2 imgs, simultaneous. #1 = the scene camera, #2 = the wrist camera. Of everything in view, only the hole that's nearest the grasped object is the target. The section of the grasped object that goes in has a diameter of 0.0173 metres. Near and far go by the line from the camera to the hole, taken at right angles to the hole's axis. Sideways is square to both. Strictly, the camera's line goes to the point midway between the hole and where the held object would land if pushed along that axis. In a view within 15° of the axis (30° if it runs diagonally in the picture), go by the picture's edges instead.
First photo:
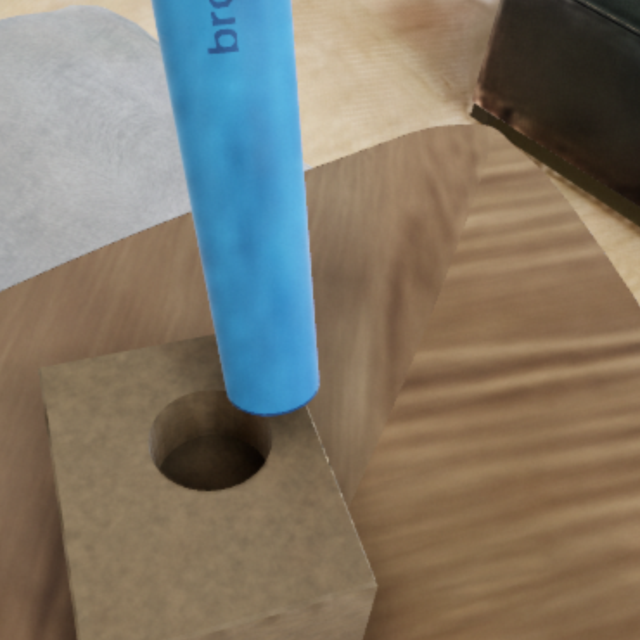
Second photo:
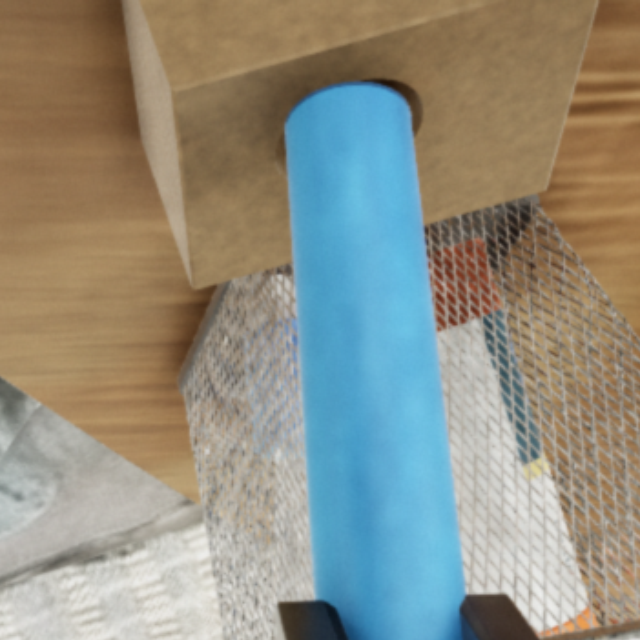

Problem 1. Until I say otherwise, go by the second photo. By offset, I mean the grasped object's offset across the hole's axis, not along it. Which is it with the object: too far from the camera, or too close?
Too close to the camera, 13 mm.

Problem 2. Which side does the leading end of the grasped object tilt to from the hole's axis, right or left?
right
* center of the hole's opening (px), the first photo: (210, 438)
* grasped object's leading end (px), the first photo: (272, 385)
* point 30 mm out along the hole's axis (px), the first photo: (202, 327)
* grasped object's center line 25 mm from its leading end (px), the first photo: (257, 267)
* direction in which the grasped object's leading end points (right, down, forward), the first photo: [0.07, 0.77, 0.64]
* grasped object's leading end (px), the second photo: (347, 122)
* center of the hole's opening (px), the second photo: (349, 136)
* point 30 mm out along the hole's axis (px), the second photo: (417, 301)
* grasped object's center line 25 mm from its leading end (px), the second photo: (361, 282)
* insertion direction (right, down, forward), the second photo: [-0.27, -0.89, 0.38]
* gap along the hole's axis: 7 mm
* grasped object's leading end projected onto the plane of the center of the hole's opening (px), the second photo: (330, 82)
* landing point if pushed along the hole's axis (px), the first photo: (272, 409)
